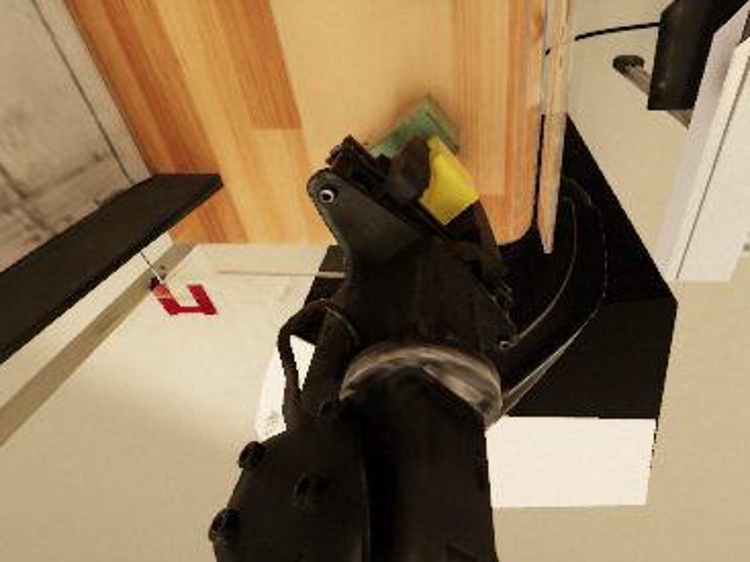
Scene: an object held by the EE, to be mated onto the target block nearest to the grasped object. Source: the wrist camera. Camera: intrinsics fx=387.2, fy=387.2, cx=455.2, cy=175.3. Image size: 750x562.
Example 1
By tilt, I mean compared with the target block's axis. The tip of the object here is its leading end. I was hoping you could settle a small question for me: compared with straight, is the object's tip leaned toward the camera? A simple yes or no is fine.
No
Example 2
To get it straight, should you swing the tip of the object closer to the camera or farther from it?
closer
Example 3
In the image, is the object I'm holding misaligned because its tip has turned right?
No
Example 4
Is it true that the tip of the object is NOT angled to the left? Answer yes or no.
no
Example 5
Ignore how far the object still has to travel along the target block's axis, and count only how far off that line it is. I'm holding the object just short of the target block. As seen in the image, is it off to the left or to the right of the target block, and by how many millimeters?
To the right, 18.2 mm
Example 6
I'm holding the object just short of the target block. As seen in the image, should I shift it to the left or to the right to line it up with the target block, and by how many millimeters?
To the left, 18.2 mm
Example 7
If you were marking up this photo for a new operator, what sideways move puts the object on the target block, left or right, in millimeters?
Left, 18.2 mm
